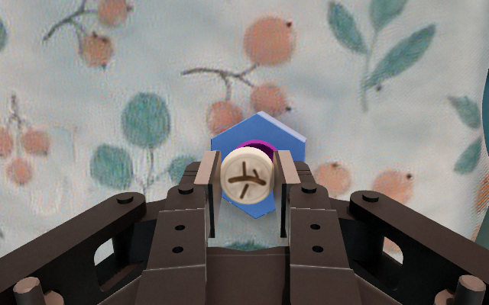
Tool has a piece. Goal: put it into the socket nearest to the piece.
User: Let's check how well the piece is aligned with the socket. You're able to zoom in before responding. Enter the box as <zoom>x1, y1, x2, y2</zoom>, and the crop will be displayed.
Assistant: <zoom>200, 100, 320, 220</zoom>
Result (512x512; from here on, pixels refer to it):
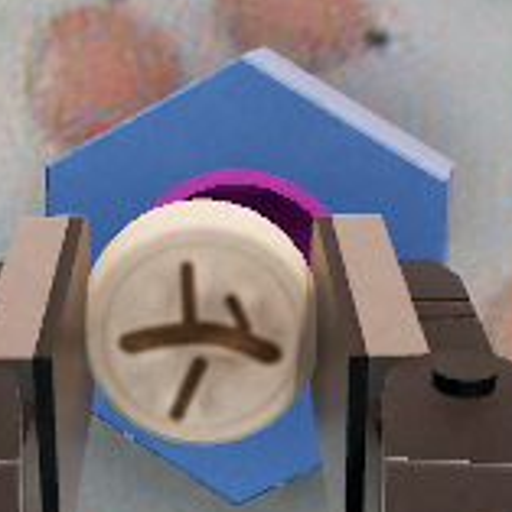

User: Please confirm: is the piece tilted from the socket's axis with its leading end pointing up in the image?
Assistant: Yes

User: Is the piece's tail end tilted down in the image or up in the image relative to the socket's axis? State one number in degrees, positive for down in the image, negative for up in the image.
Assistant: 4.7

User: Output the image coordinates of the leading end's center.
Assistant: (201, 307)

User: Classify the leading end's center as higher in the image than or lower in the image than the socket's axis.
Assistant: Higher

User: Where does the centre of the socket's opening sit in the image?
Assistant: (238, 287)

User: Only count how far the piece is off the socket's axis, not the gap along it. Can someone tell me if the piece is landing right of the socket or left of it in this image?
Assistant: It's landing right of it.

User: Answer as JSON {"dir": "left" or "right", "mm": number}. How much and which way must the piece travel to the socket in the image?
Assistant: {"dir": "left", "mm": 1}

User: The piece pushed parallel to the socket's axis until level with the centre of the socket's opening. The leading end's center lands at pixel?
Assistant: (244, 260)

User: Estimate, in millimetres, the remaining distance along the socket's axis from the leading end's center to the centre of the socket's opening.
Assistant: 27 mm

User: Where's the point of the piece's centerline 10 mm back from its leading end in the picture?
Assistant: (201, 336)

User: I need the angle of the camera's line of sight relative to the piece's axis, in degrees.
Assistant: 17.7°

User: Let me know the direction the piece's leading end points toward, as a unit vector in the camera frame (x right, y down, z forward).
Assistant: [0.01, -0.25, 0.97]

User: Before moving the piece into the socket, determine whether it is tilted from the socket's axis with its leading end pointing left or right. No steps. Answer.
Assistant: Left

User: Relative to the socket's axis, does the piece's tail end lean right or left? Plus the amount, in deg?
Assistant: Right, 11.4°
